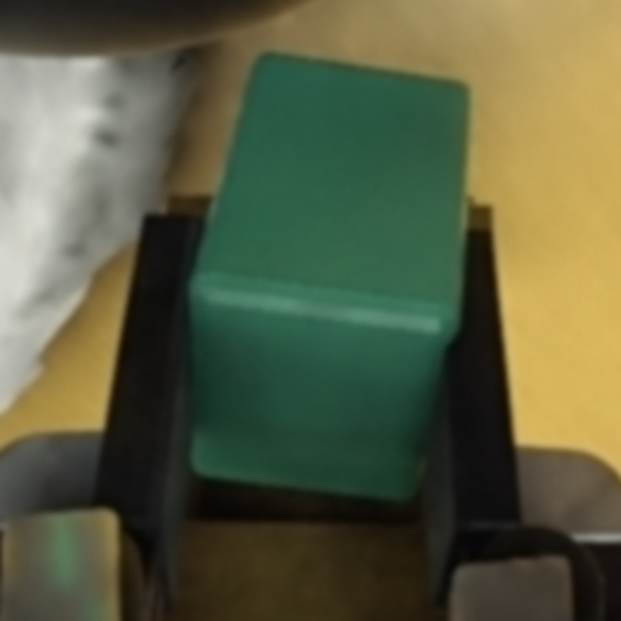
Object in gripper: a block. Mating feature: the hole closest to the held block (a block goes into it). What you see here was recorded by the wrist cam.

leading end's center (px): [324, 363]
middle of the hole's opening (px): [311, 370]
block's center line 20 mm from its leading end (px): [335, 268]
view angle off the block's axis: 37°
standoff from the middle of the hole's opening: 4.7 mm
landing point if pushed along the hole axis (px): [324, 381]
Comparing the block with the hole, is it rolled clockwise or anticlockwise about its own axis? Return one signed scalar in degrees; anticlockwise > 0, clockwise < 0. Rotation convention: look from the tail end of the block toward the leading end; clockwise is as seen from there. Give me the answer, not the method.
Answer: -4
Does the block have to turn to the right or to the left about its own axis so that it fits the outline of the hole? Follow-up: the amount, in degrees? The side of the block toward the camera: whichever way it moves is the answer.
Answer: 4° right
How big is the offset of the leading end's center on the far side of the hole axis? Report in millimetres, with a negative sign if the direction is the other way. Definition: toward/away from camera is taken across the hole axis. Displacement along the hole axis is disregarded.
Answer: -1.9
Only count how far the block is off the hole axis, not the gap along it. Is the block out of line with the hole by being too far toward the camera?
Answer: Yes
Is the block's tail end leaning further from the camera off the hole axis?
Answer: yes
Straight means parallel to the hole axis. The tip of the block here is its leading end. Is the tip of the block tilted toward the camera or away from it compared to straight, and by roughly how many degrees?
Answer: Toward the camera, 4°
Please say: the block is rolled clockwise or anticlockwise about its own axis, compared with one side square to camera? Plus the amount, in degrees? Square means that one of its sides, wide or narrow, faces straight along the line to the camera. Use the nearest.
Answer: 2° clockwise
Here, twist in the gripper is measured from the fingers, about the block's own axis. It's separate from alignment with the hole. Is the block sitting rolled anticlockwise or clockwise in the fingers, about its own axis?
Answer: clockwise
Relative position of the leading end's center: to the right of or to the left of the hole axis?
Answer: right
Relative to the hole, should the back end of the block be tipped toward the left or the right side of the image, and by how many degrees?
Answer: Toward the left side, 6 degrees
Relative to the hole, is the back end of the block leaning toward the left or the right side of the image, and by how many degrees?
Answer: Toward the right side, 6 degrees
